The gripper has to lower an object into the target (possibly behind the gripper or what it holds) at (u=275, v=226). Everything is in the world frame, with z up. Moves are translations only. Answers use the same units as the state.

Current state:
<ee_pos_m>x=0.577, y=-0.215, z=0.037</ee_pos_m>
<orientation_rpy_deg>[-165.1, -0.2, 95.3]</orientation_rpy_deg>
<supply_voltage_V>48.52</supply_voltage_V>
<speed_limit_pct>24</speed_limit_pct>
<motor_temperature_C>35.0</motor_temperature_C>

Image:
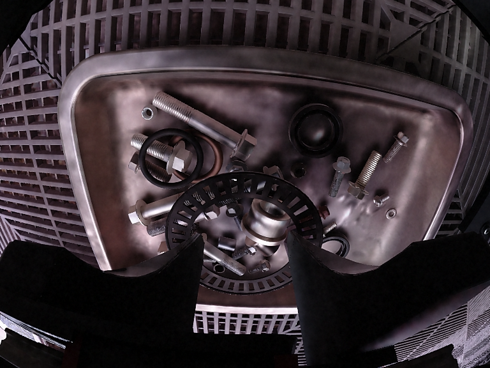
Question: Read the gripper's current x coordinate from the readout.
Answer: 0.577 m
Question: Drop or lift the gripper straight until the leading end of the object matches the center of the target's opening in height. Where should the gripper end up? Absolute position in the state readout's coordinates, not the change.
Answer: x=0.577, y=-0.215, z=0.033
